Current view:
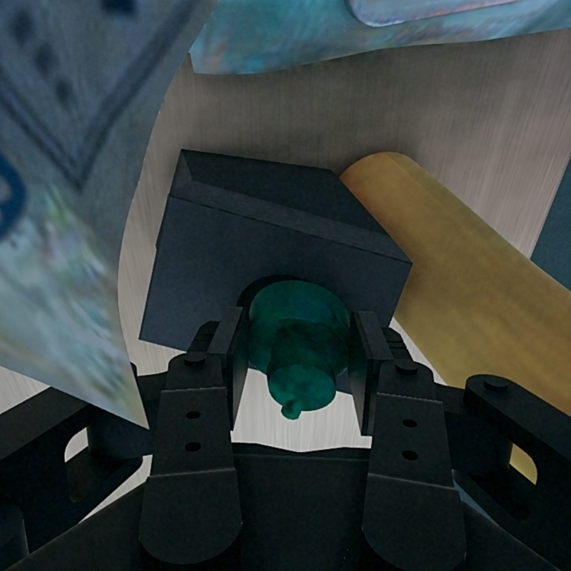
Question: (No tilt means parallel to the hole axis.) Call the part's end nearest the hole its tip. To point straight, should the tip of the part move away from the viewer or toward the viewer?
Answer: away

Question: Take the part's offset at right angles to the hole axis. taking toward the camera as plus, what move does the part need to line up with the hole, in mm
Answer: -2.6 mm

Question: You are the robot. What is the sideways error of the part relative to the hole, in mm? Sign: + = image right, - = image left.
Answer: +4.2 mm

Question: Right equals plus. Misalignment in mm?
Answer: 4.2 mm

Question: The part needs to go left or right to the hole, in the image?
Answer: Left
